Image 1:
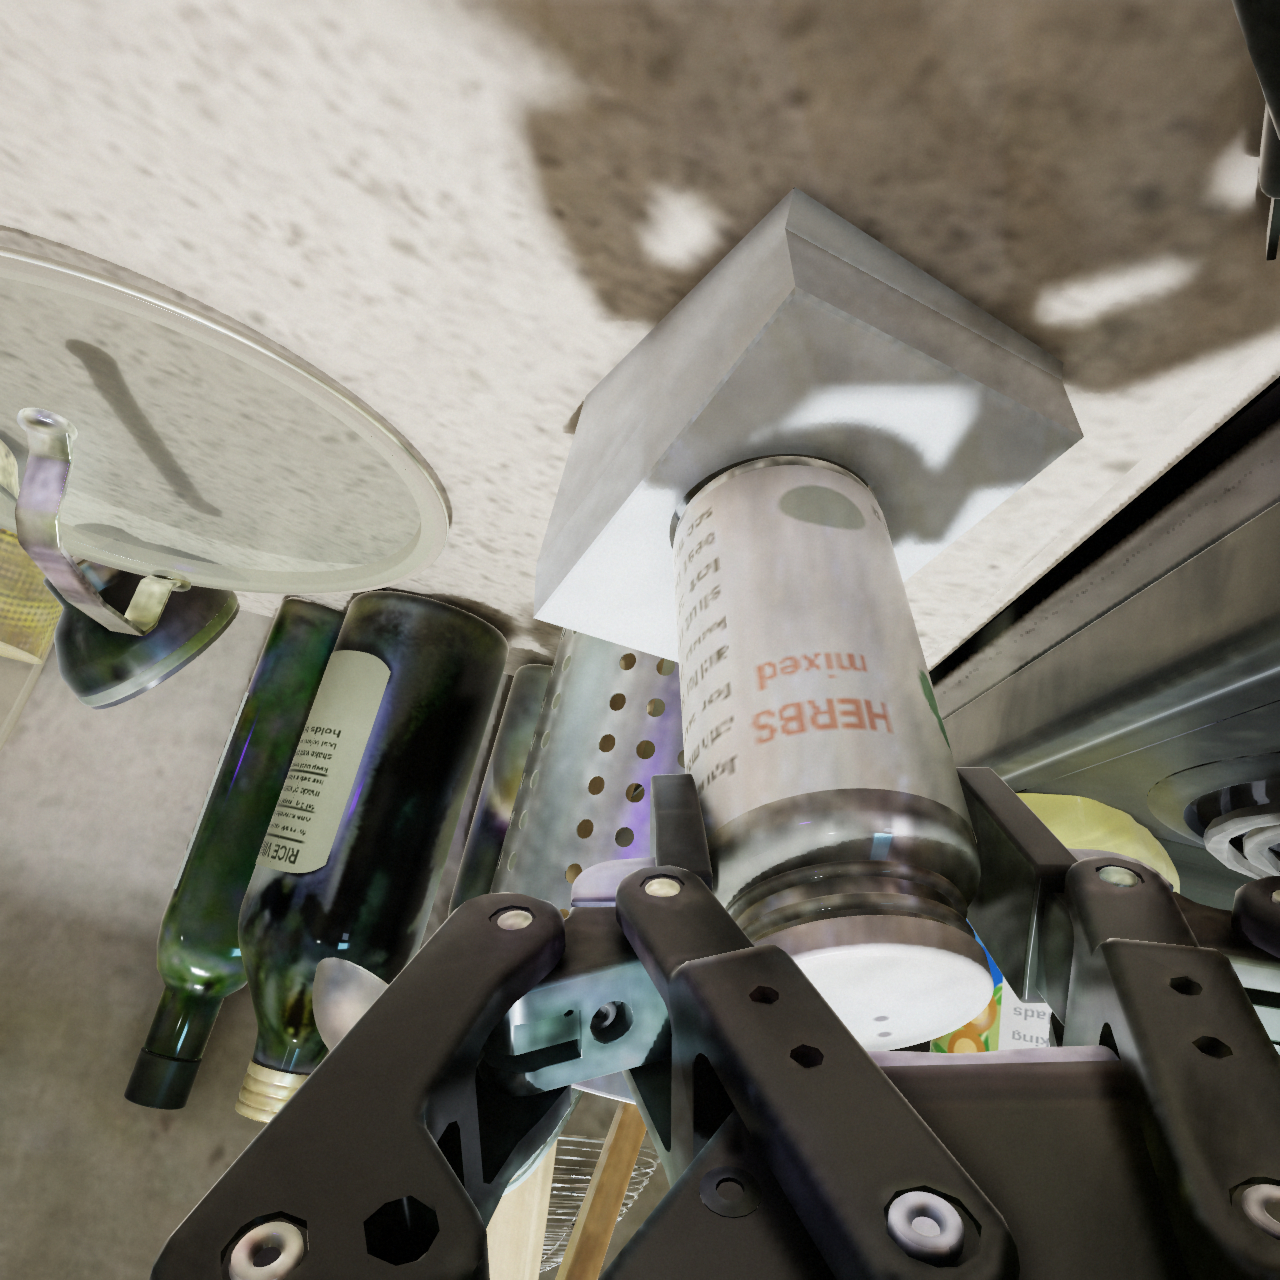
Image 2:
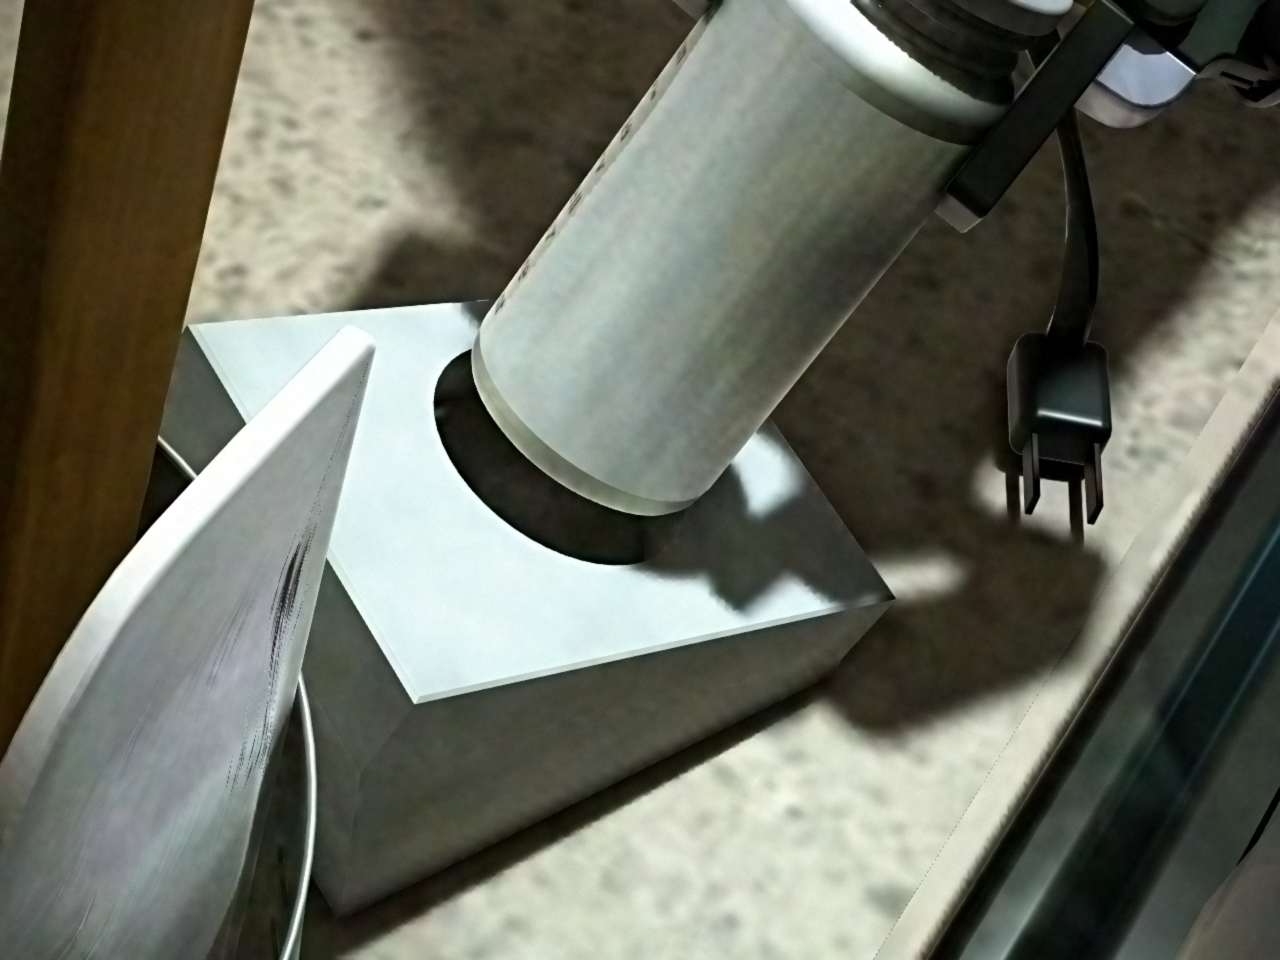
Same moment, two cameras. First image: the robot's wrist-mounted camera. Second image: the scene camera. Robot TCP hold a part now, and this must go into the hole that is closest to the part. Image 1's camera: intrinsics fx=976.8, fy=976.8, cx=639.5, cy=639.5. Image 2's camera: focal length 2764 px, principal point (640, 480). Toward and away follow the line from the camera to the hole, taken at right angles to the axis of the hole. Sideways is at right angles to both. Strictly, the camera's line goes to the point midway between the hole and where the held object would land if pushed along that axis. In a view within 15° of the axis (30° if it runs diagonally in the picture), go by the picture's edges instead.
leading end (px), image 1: (776, 532)
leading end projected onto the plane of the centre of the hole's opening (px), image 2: (569, 440)
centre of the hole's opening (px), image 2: (561, 451)
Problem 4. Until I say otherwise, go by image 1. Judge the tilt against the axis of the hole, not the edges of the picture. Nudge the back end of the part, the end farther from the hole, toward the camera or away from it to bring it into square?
Away from it
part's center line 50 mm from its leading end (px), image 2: (752, 200)
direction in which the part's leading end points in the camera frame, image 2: [-0.54, 0.69, 0.49]
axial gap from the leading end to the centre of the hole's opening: 4.0 mm
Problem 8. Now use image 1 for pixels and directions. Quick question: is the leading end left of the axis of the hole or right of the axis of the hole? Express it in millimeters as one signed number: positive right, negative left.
0.5
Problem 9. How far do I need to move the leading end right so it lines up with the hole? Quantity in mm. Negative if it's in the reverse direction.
-0.5
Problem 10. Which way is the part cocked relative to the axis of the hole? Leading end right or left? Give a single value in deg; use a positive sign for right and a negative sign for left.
-1
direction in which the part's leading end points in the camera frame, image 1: [-0.02, -0.74, 0.67]
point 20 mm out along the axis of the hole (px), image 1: (782, 600)
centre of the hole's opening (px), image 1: (773, 530)
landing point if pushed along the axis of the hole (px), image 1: (774, 518)
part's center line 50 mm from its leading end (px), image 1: (806, 711)
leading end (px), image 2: (581, 424)
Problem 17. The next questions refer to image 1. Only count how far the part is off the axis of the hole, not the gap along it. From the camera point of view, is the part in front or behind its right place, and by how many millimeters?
In front, 3.8 mm
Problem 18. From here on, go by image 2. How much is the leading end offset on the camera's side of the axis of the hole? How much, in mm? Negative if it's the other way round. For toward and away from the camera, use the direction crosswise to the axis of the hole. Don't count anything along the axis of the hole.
-3.8
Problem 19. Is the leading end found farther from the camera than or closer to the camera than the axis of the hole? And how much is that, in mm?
farther, 3.8 mm
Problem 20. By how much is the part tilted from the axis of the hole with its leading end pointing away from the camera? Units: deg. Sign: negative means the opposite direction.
-7
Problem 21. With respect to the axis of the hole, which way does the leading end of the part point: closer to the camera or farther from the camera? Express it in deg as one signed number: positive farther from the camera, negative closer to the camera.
-7
